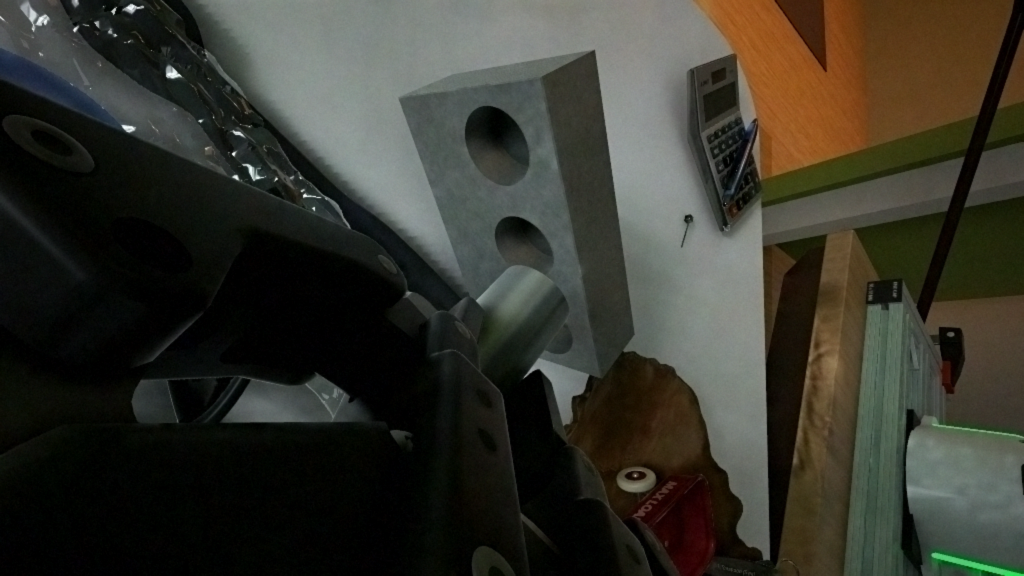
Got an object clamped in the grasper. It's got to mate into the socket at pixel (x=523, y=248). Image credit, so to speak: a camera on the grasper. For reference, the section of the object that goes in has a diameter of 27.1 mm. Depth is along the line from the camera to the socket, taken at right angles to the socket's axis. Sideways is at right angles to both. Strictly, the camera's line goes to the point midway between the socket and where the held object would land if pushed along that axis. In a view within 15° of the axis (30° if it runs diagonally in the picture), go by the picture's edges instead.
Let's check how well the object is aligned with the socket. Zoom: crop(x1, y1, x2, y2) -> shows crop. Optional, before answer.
crop(410, 110, 730, 430)
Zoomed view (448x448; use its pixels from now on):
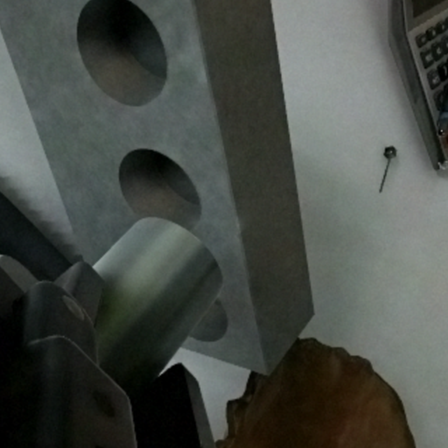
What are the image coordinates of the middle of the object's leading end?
(177, 259)
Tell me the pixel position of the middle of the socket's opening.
(158, 194)
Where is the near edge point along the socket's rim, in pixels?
(182, 169)
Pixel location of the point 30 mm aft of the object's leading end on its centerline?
(101, 347)
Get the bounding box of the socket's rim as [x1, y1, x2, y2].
[118, 148, 201, 236]
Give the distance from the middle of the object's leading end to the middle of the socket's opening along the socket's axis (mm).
25 mm
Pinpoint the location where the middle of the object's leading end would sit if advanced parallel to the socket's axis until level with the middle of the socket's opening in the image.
(230, 206)
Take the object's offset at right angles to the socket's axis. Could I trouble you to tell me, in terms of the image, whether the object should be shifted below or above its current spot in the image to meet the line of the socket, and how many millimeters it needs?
Above, 16 mm
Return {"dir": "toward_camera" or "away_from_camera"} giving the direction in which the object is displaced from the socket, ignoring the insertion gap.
{"dir": "toward_camera"}
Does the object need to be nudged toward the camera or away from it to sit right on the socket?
Away from it
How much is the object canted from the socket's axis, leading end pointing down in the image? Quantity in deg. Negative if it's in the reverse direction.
-4
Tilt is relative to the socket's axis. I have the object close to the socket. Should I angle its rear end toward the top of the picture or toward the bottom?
Top
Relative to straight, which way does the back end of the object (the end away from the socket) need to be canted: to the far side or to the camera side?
Camera side
